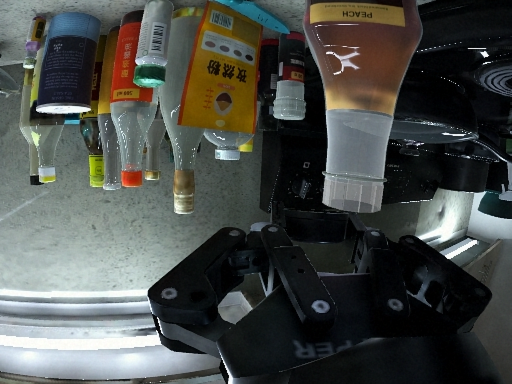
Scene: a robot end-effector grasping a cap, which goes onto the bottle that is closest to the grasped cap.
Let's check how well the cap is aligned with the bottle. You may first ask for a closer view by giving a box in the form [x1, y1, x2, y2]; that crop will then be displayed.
[220, 90, 460, 330]
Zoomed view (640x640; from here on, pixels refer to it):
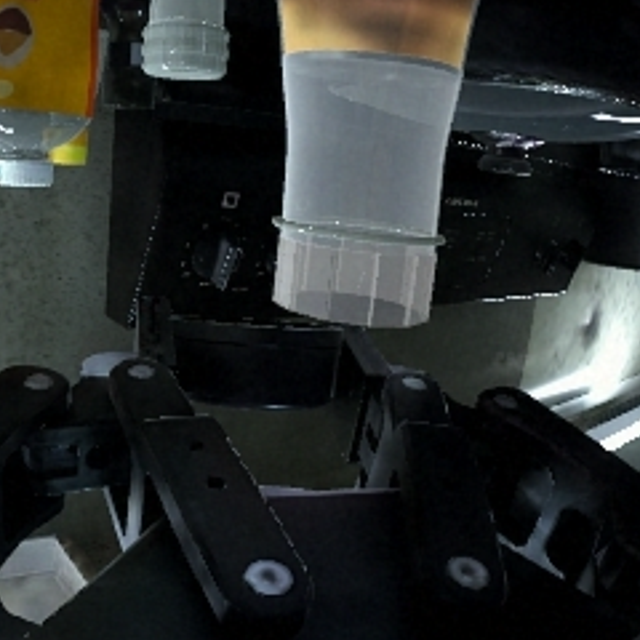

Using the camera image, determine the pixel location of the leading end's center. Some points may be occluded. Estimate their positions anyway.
(254, 321)

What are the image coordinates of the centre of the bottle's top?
(350, 306)

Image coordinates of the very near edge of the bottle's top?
(354, 325)

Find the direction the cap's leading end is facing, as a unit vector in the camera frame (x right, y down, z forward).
[0.06, -1.00, 0.01]

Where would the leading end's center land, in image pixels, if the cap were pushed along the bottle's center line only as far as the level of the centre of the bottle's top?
(257, 294)

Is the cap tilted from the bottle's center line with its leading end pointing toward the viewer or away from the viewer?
Away

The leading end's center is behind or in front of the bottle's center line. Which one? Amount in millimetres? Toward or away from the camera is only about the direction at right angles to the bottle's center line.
Hard to tell from this view: somewhere between 9.0 mm in front and 3.0 mm behind. A closer look or another angle would help.

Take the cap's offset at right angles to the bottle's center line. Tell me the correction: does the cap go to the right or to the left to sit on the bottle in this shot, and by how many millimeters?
To the right, 21.6 millimeters

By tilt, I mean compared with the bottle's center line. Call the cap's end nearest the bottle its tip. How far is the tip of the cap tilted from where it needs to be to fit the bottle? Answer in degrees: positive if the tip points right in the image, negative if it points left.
-3.4°

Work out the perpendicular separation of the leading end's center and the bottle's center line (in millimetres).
21.6
